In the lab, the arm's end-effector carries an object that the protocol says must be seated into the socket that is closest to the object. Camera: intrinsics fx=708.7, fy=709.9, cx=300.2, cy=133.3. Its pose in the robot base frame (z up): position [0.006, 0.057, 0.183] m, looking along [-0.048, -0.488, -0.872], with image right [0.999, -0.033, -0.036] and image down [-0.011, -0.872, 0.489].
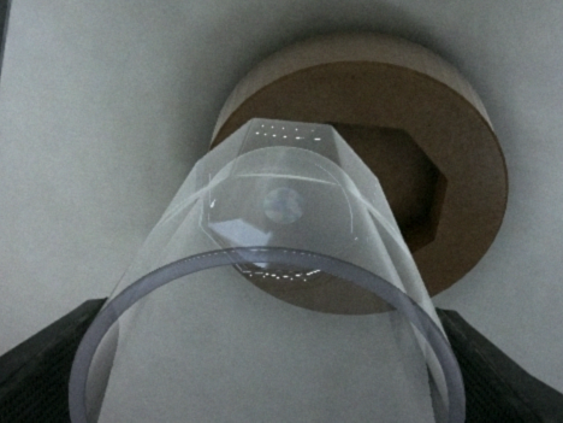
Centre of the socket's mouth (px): (353, 202)
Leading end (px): (284, 203)
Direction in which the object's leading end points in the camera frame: [0.02, -0.39, 0.92]
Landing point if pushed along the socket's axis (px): (286, 178)
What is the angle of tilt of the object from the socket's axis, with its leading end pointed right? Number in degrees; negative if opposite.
-1
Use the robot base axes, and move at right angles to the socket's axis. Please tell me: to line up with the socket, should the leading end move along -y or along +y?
-y
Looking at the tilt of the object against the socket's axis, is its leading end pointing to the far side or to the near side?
Far side
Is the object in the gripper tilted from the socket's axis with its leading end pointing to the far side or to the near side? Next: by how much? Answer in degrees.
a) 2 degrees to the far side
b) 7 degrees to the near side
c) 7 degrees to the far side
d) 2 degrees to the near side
c
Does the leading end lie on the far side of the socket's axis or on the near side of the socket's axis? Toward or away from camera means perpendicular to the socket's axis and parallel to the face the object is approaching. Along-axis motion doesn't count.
Near side
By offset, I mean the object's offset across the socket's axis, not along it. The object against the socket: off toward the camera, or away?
toward the camera
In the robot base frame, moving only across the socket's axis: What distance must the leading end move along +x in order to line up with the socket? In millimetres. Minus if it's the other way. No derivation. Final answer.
18.3
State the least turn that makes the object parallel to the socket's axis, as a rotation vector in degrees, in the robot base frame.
[7, -1, 0]
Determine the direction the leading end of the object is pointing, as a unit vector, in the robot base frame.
[-0.02, -0.11, -0.99]
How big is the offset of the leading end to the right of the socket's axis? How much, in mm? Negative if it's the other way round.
-18.6
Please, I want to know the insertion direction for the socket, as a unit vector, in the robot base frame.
[0.00, 0.00, -1.00]
